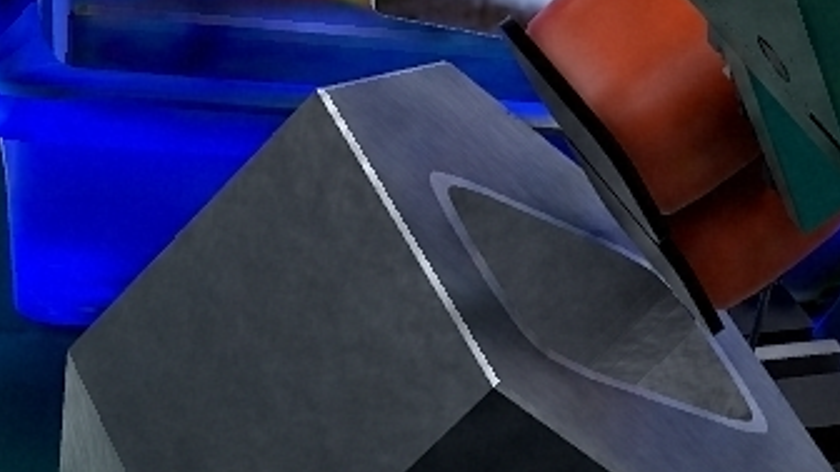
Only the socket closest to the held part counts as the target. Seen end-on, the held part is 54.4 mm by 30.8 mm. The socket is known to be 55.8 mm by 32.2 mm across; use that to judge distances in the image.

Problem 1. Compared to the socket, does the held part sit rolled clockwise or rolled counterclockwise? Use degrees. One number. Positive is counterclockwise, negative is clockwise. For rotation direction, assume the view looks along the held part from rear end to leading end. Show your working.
Across its leading end, its midline runs from (552, 120) to (669, 260)
Matched to the socket, that would run from (552, 119) to (670, 260)
So it's rolled about 0°
=> 0

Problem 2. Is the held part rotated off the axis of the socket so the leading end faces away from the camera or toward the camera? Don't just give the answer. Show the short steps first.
If it were straight, the held part would be seen about 75° from end-on
It's seen about 94° from end-on
Its rear end leans 94 - 75 = 19° away from the camera, so its leading end points toward the camera
=> toward

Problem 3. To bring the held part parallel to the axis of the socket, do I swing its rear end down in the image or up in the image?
up

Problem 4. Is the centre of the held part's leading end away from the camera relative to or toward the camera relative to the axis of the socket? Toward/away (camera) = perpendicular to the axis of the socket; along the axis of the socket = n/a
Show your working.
Leading end at (609, 188), socket at (607, 307)
Gap along the axis ≈ 12.4 mm
Pushed straight in, it lands at (545, 251)
Its miss has a component of 5.0 px toward the camera
Scale that way ≈ 2.24 px/mm
Offset = 5.0 / 2.24 = 2.2 mm
=> toward

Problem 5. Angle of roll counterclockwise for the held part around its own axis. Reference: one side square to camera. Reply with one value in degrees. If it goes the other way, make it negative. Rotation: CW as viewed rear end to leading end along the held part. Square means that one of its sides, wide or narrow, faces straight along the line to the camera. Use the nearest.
-34

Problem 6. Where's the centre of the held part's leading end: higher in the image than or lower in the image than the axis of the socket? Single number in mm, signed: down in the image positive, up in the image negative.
-11.2

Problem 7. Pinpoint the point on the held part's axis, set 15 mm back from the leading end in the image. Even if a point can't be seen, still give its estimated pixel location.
(700, 120)

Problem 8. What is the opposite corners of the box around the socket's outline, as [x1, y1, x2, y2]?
[448, 186, 752, 419]

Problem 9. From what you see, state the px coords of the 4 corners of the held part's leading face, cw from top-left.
(487, 11), (611, 158), (720, 348), (608, 213)

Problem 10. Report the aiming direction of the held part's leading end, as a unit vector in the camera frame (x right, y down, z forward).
[-0.80, 0.60, -0.04]

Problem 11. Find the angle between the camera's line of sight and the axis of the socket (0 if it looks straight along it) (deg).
73 degrees

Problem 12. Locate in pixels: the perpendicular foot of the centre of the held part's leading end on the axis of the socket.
(671, 246)

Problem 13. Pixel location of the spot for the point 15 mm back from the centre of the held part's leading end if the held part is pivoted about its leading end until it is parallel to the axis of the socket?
(689, 111)
